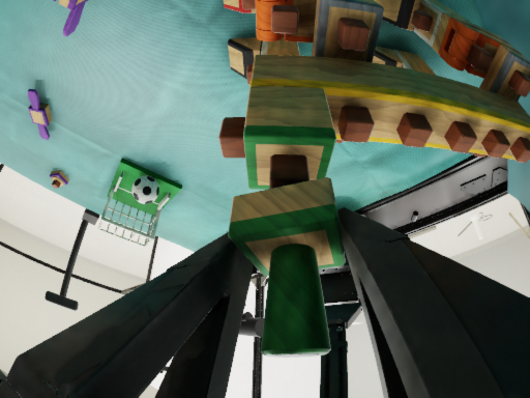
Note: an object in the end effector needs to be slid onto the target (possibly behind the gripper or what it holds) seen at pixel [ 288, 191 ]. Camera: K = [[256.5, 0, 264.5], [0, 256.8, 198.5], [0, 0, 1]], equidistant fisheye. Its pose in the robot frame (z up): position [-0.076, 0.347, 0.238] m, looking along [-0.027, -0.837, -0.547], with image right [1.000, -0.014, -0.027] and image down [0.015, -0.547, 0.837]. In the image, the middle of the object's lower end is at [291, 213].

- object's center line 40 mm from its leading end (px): [295, 331]
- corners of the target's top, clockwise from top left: [270, 180], [309, 180], [304, 201], [270, 201]
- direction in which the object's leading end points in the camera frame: [0.02, -0.78, 0.63]
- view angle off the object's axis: 54.5°
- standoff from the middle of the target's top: 6 mm
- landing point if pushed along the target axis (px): [291, 198]

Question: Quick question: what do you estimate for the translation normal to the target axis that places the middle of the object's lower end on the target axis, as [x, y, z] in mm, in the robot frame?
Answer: [-1.1, 4.2, 0.0]

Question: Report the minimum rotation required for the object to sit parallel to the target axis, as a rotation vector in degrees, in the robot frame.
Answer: [6, 0, 0]

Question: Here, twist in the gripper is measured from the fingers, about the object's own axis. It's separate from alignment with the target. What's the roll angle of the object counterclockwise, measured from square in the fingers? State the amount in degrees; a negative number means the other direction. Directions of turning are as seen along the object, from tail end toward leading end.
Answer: +1.3

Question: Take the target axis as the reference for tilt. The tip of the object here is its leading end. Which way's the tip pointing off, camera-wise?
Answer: Away from the camera.

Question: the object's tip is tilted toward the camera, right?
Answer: no

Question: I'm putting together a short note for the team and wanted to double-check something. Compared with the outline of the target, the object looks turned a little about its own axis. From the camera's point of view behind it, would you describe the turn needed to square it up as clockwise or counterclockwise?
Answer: Clockwise

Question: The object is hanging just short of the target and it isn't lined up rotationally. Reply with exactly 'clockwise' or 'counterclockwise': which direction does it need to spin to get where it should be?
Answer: clockwise

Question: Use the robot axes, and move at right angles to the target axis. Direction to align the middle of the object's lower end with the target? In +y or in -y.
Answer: +y

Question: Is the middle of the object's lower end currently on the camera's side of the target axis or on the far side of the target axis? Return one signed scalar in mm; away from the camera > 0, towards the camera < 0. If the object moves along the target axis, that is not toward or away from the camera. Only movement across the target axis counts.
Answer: +4

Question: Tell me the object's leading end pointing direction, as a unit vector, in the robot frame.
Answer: [-0.01, -0.10, -1.00]

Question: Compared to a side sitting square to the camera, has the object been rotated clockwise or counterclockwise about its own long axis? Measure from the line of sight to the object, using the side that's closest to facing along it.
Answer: counterclockwise
